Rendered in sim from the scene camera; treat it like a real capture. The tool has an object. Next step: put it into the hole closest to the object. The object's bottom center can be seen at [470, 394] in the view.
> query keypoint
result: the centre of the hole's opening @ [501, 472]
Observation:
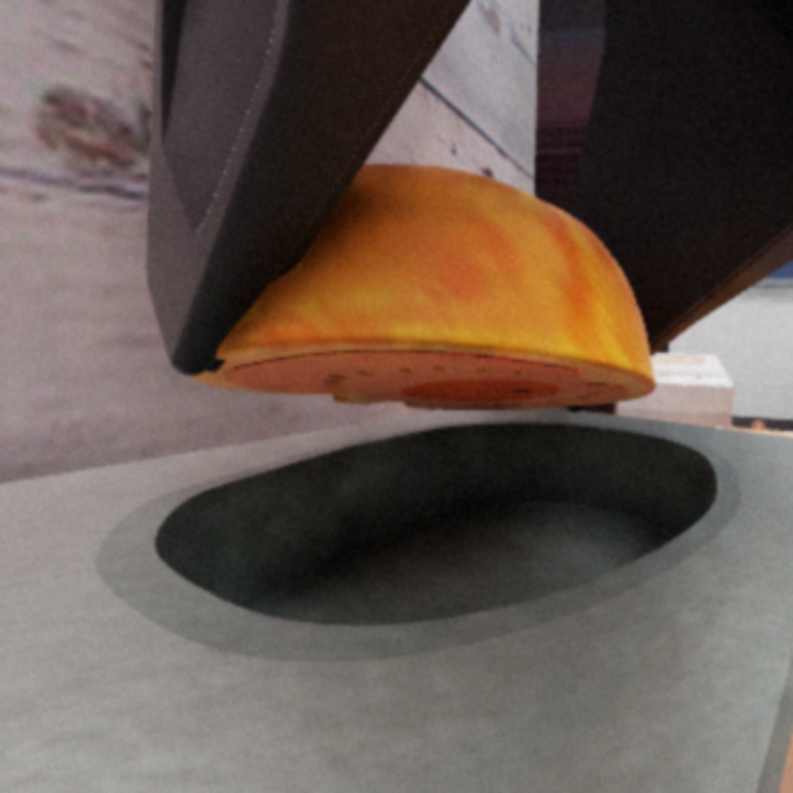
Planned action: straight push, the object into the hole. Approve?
Not yet. Swing the object's top 14 deg closer to the camera, pivoting on its bottom. Move the object 4 mm right and 8 mm closer to the camera. Then slide it straight in.
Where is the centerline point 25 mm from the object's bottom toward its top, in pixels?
[470, 219]
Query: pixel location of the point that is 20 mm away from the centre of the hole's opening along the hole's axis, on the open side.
[504, 309]
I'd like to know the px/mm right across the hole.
8.2
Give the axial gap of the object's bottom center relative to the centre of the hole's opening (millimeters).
9 mm
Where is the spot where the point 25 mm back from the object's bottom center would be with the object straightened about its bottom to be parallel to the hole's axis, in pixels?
[473, 204]
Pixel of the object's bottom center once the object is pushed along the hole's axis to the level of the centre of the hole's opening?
[470, 457]
